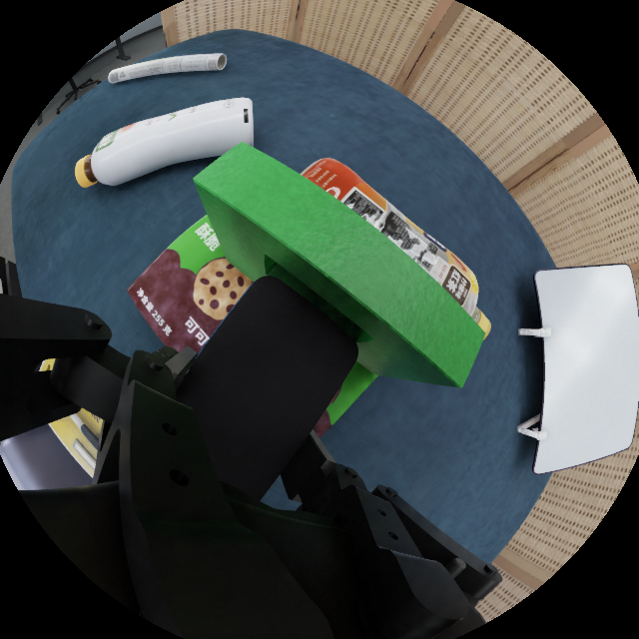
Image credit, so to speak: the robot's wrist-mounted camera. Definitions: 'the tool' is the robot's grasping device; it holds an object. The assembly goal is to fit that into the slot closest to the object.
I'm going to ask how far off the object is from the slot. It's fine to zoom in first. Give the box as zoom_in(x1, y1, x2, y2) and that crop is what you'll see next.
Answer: zoom_in(150, 170, 430, 450)
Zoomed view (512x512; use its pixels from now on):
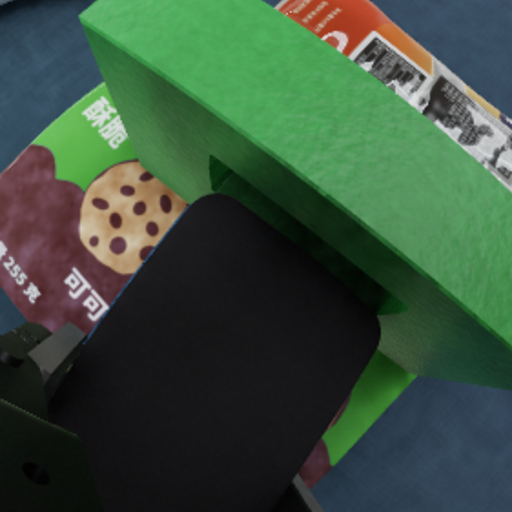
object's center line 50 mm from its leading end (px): [173, 431]
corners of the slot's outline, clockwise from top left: [207, 151], [413, 311], [374, 316], [210, 189]
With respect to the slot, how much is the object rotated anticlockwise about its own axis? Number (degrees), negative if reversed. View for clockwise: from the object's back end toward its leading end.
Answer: -13
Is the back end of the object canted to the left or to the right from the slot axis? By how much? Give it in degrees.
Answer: right, 2°
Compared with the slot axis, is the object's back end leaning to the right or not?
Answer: yes
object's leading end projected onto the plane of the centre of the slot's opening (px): [300, 247]
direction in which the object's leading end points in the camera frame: [0.55, -0.80, 0.24]
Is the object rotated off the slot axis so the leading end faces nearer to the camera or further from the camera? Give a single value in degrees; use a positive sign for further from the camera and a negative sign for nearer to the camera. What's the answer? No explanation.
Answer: 1
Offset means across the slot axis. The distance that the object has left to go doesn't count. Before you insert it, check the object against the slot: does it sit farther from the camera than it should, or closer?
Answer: Farther
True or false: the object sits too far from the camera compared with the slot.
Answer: True
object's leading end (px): [294, 255]
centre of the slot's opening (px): [301, 243]
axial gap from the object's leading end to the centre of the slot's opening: 2 mm
